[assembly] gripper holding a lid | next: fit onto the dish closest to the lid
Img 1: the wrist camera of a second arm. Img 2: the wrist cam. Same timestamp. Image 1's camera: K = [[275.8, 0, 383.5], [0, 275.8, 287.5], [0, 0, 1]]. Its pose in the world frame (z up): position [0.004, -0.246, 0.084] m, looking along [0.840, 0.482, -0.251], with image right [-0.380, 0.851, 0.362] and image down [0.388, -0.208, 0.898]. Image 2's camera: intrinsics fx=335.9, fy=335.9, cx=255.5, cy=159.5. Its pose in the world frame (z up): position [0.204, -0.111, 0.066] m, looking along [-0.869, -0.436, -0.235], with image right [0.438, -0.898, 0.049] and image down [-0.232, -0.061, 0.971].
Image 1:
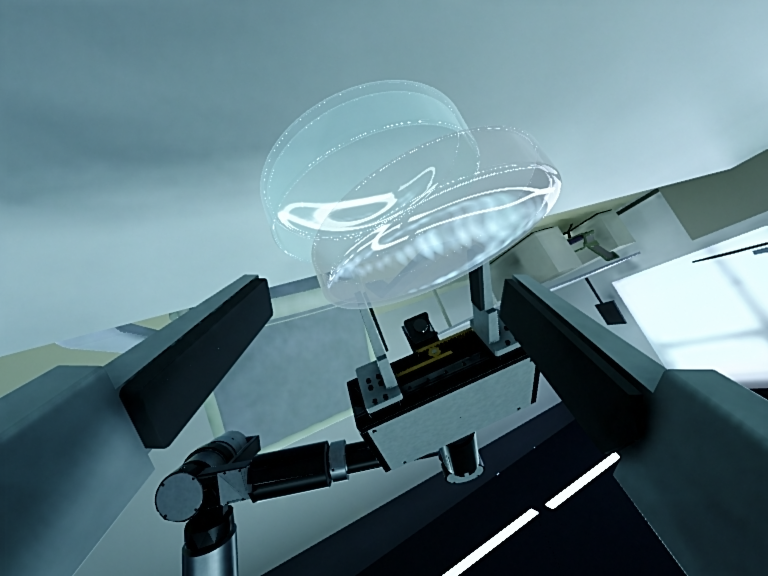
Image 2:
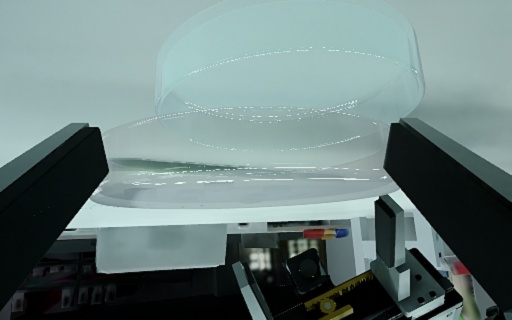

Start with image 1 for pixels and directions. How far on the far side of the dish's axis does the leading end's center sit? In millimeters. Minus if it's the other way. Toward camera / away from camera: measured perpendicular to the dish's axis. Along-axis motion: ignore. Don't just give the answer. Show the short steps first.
Image 1: leading end at (423, 228), dish at (380, 214)
Image 2: leading end at (246, 155), dish at (286, 118)
Let g be the gap along the axis, d the offset away from image 1's camera, and s the offset to the right in image 1
s ≈ 15.5 mm
In image 1 it looks 13.9 mm out along the axis: 0.88 g + 0.48 d - 0.03 s = 13.9
In image 2 it looks 12.2 mm out along the axis: 0.94 g - 0.34 d + 0.04 s = 12.2
Solving: g = 13.9 mm, d = 4.4 mm
Final answer: 4.4
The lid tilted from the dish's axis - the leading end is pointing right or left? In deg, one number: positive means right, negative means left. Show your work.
Leading end at (423, 228)
10 mm back along its center line: (432, 246)
If it were straight, that would be at (432, 247)
The difference has a component of 0.4 px right
At about 2.25 px/mm, that's 0.4 / 2.25 = 0.2 mm
Its back end leans asin(0.2 / 10) = 1° that way, so its leading end points left
Final answer: -1
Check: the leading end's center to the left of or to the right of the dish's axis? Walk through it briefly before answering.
Leading end at (423, 228), dish at (380, 214)
Gap along the axis ≈ 13.9 mm
Pushed straight on, it lands at (412, 203)
Its miss has a component of 33.2 px right
Scale that way ≈ 2.14 px/mm
Offset = 33.2 / 2.14 = 15.5 mm
Final answer: Right
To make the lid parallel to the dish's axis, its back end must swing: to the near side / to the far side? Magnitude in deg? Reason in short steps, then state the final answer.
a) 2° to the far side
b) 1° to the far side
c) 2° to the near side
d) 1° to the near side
If it were straight, the lid would be seen about 68° from end-on
It's seen about 66° from end-on
Its back end leans 68 - 66 = 2° to the near side, so its leading end points to the far side
Final answer: a
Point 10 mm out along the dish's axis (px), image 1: (388, 232)
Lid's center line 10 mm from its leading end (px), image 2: (247, 181)
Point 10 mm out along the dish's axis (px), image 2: (288, 143)
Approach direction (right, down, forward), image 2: [-0.05, -0.97, 0.23]
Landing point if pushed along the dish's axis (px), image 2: (244, 120)
